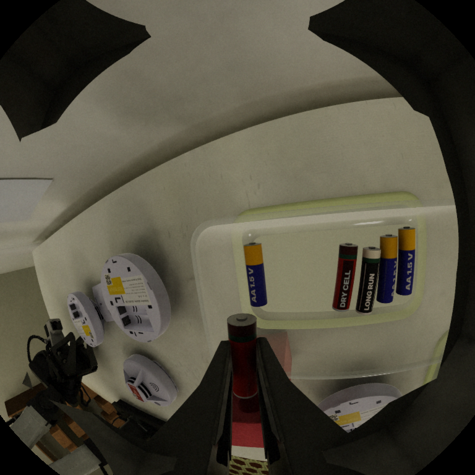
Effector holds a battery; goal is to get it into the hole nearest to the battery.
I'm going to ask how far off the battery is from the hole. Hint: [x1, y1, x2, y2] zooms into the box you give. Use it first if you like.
[160, 310, 280, 430]
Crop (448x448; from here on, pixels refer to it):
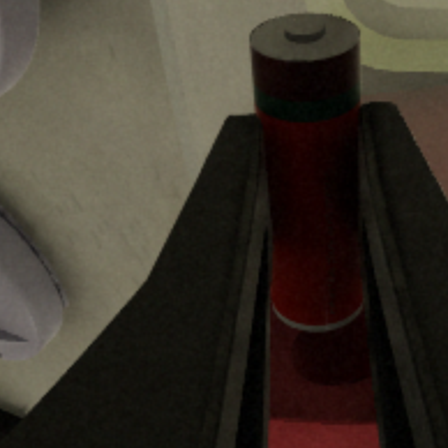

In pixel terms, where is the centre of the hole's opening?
(342, 347)

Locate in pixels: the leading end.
(318, 301)

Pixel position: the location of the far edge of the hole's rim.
(330, 314)

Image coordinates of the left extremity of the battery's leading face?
(273, 308)

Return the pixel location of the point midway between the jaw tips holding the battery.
(311, 133)

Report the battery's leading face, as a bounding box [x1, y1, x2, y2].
[272, 272, 364, 332]

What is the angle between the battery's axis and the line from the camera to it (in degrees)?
43.6

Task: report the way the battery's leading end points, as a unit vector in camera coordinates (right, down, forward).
[0.05, 1.00, 0.06]

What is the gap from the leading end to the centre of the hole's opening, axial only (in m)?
0.009

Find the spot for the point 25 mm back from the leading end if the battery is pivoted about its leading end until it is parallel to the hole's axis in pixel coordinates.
(278, 184)

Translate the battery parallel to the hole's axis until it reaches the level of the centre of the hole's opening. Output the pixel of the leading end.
(331, 336)

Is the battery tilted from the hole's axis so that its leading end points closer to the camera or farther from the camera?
Farther

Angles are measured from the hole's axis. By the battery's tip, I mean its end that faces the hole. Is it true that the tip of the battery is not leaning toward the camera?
Yes

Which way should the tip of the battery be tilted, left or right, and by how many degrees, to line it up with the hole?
Right, 10.5 degrees

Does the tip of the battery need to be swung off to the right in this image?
Yes.

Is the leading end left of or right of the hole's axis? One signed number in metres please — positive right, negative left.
-0.001

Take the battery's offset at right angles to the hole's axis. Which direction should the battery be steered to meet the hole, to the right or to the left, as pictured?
It should be steered to the right.

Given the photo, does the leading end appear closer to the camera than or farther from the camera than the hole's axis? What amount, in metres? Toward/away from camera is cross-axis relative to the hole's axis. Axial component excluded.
0.003 m farther

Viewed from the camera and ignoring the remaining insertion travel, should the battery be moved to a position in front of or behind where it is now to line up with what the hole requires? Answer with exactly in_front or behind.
in_front
